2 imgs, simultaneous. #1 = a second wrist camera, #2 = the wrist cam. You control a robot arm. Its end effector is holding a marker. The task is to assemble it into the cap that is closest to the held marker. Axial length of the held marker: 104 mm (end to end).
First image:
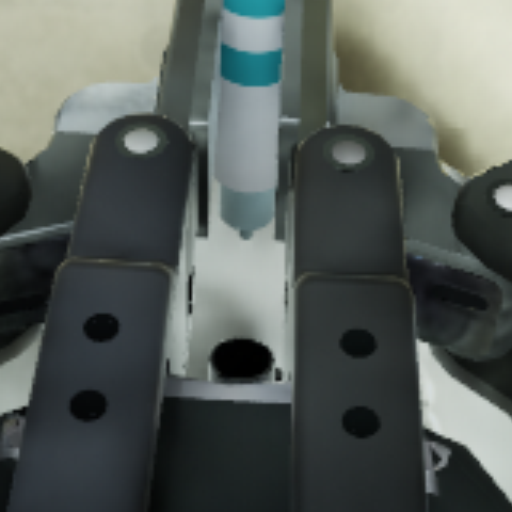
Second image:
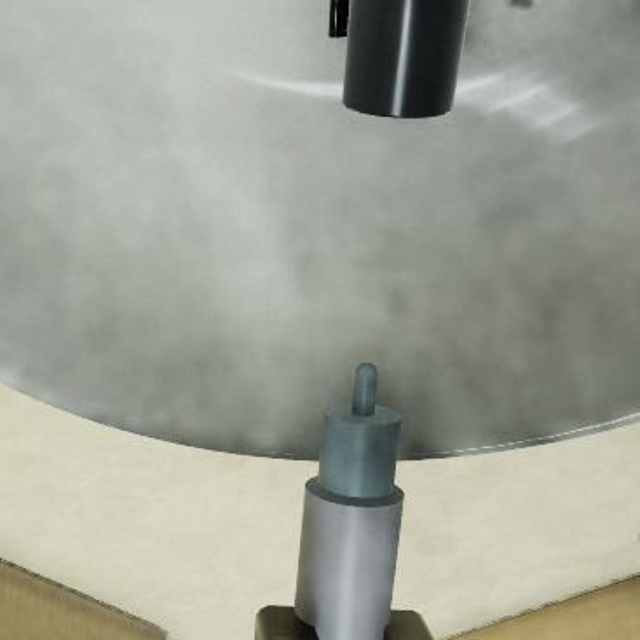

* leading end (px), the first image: (245,237)
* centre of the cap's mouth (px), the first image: (241,358)
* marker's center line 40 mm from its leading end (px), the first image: (253,49)
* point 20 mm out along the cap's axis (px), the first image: (242,274)
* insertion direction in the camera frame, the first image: [-0.04, 0.80, 0.60]
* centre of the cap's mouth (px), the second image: (396,106)
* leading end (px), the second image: (367,361)
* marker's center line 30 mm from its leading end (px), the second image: (345,586)
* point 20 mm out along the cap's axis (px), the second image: (376,273)
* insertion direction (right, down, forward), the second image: [0.00, -0.89, -0.45]
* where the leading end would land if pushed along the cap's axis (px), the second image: (397,112)
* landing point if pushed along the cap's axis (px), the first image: (243,369)
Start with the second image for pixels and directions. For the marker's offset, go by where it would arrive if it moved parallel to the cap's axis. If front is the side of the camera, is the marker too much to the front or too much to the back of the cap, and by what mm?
Too much to the front, 3 mm.
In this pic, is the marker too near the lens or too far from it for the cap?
Too near
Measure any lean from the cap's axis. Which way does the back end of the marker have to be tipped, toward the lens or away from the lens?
Away from the lens
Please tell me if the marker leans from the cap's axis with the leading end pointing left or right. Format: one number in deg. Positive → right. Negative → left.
-1
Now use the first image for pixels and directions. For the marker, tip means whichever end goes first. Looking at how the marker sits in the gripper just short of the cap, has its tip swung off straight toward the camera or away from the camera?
Its tip has swung 10° away from the camera.
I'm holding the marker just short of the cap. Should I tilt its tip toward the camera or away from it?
Toward the camera.
